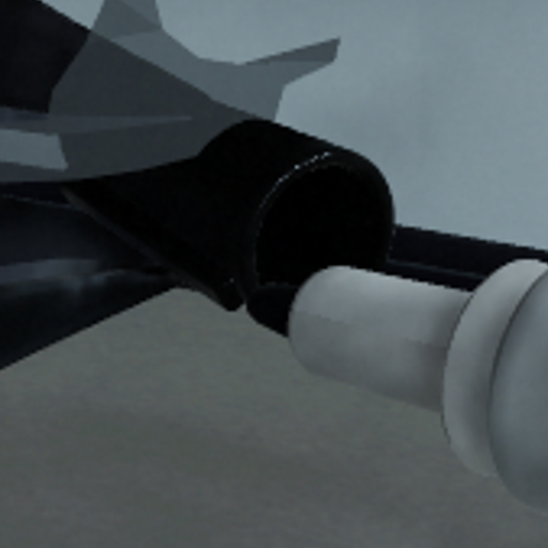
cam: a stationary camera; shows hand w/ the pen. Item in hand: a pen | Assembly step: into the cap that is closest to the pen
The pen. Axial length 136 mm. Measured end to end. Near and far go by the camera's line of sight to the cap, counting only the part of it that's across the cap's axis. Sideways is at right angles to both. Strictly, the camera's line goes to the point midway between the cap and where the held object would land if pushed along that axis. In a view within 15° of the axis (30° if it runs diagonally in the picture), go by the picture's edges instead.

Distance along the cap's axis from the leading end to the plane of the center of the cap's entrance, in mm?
3 mm

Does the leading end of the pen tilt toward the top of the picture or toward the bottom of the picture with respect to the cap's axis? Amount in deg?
down, 12°

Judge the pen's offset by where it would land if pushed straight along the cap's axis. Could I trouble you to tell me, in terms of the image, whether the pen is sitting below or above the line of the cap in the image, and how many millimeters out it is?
Below, 6 mm

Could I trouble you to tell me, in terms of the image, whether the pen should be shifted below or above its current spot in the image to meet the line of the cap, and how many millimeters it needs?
Above, 6 mm

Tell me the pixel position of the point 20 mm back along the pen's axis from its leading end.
(474, 358)

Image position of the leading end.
(251, 300)

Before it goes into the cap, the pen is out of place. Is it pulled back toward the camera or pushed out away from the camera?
Pulled back

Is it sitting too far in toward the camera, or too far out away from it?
Too far in toward the camera

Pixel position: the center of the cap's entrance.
(323, 242)
